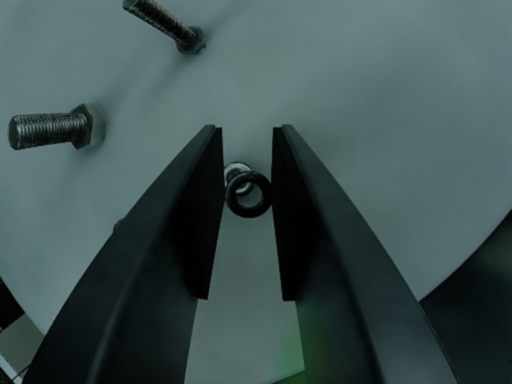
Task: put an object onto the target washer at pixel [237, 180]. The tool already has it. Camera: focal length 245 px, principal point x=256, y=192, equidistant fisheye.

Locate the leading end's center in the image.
x=248, y=194

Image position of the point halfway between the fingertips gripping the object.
x=248, y=162

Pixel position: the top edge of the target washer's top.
x=236, y=161

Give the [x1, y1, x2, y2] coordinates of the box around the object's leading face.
[224, 170, 273, 216]

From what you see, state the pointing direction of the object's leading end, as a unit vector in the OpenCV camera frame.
[-0.01, -0.25, 0.97]

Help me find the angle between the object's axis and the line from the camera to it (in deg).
15 degrees

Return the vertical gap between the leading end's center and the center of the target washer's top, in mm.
31.7 mm

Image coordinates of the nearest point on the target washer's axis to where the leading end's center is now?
x=218, y=195

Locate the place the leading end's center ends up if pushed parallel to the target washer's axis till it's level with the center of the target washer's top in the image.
x=260, y=178

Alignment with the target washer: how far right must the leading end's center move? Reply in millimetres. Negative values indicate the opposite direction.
-12.8

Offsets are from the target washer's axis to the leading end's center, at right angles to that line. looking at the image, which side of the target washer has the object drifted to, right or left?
right

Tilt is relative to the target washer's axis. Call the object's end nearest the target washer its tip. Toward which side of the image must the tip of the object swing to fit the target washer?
Right

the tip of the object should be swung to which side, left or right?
right

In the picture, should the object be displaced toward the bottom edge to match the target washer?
Yes
